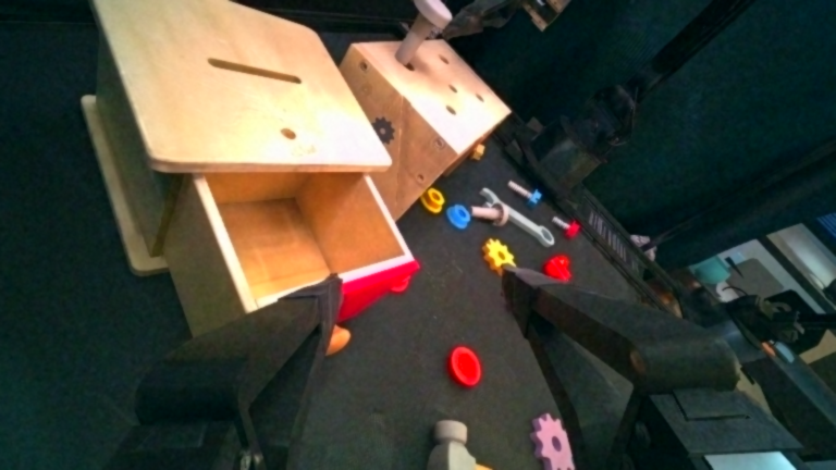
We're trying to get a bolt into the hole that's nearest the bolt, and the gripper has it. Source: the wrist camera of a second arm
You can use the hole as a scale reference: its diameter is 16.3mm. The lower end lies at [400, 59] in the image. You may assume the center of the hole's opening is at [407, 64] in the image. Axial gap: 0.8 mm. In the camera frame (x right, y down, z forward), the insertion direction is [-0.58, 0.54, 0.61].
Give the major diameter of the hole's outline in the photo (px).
18 px
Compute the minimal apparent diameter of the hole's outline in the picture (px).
6 px
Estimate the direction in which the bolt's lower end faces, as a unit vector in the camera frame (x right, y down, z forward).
[-0.58, 0.53, 0.62]
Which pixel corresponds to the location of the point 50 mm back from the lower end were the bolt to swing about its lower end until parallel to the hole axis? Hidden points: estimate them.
[433, 10]
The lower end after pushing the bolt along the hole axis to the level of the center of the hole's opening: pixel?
[400, 60]
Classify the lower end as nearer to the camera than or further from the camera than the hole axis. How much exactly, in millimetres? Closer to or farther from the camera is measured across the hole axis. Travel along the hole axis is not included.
Unclear from this view: probably between 11 mm nearer and 2 mm further. A closer look or another angle would help.
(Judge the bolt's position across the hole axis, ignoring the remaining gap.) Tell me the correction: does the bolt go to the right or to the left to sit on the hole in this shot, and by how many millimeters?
To the right, 7 millimeters
